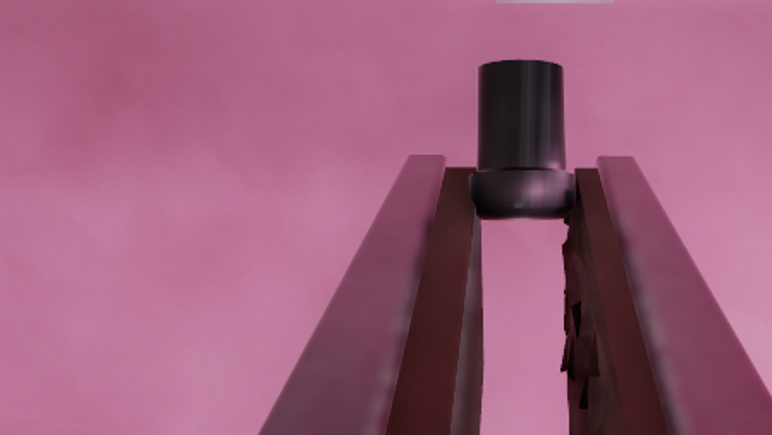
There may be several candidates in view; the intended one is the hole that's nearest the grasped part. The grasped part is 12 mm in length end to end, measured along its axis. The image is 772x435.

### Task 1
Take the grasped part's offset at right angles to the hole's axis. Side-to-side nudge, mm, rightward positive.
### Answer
2.8 mm
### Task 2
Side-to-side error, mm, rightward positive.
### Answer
-2.8 mm
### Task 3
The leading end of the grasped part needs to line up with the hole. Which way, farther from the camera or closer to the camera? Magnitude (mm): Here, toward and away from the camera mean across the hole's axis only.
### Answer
Hard to tell from this view: probably between 17.0 mm closer and 11.0 mm farther. A closer look or another angle would help.
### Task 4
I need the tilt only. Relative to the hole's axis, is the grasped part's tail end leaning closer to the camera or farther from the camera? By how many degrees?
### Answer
17° closer
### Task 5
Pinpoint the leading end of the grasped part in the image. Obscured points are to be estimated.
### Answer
(520, 69)
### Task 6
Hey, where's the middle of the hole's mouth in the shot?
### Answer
(555, 2)
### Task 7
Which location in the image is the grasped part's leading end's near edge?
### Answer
(519, 59)
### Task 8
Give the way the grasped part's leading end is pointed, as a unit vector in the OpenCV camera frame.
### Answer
[-0.01, -1.00, -0.06]
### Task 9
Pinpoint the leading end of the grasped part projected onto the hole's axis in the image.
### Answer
(555, 66)
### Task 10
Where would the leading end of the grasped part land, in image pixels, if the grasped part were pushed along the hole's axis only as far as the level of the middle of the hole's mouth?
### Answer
(519, 2)
